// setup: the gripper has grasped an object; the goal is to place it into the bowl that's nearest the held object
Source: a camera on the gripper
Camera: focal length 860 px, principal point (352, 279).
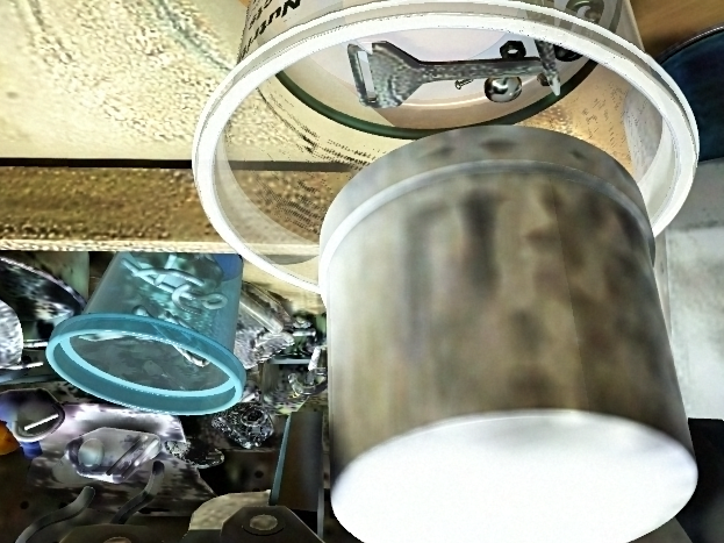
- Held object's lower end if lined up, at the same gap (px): (437, 261)

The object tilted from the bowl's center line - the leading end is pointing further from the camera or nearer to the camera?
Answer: Further

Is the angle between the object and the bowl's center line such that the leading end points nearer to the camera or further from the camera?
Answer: Further

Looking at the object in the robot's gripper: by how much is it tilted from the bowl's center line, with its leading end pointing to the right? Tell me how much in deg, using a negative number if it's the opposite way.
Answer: -3

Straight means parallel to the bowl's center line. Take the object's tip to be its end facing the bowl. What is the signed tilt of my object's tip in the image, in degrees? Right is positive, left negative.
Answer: -3°

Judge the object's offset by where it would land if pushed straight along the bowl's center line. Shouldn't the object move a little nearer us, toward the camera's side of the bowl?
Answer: No
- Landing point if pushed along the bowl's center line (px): (476, 182)
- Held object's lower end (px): (480, 247)
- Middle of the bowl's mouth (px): (435, 197)
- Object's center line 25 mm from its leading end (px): (492, 342)
